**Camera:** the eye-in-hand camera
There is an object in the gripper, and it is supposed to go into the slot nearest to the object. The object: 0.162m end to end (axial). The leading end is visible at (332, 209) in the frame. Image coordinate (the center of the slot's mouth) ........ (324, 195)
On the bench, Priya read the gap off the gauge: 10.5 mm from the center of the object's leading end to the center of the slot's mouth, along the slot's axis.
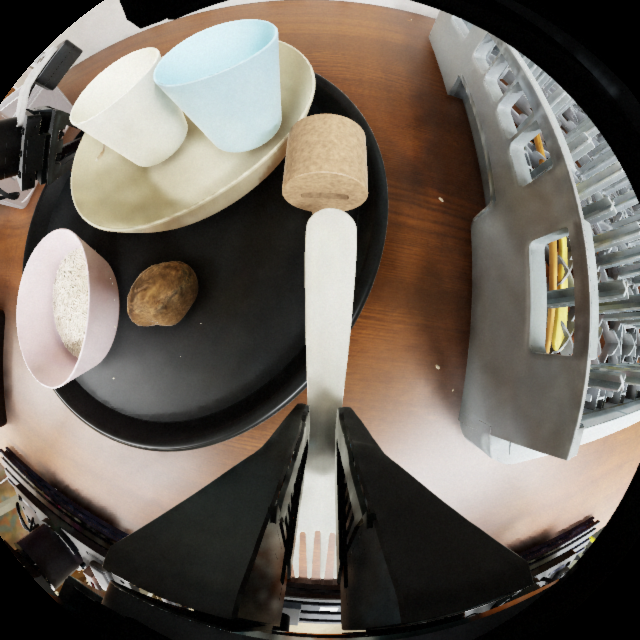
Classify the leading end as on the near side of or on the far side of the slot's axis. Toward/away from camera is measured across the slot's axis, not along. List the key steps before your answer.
Leading end at (332, 209), slot at (324, 195)
Gap along the axis ≈ 10.5 mm
Pushed straight in, it lands at (332, 189)
Its miss has a component of 6.0 px to the near side
Scale that way ≈ 0.99 px/mm
Offset = 6.0 / 0.99 = 6.1 mm
=> near side

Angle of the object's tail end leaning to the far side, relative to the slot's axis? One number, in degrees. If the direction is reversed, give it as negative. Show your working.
If it were straight, the object would be seen about 64° from end-on
It's seen about 54° from end-on
Its tail end leans 64 - 54 = 10° to the near side, so its leading end points to the far side
=> -10
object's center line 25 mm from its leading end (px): (330, 257)
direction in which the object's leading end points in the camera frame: [0.05, -0.98, 0.21]
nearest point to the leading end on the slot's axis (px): (324, 214)
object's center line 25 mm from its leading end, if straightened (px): (330, 261)
